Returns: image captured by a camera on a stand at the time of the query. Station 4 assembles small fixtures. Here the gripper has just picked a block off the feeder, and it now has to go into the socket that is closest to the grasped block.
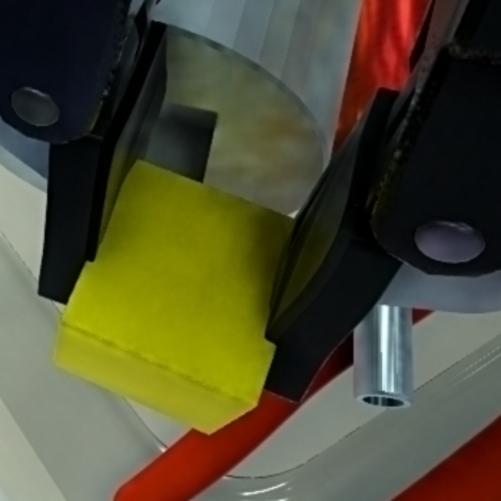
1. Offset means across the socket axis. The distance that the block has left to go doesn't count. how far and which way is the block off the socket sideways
14.6 mm right

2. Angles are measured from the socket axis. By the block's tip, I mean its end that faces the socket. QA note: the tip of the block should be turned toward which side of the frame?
Left

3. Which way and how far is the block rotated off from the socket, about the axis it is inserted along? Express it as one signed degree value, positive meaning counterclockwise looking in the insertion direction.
-6.6°

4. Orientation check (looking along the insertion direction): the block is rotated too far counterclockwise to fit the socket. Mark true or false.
False

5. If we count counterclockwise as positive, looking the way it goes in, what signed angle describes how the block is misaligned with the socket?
-6.6°

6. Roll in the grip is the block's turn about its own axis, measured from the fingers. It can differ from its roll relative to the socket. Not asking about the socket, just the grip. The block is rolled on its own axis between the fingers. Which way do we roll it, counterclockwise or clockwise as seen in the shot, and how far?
Counterclockwise, 4.4°
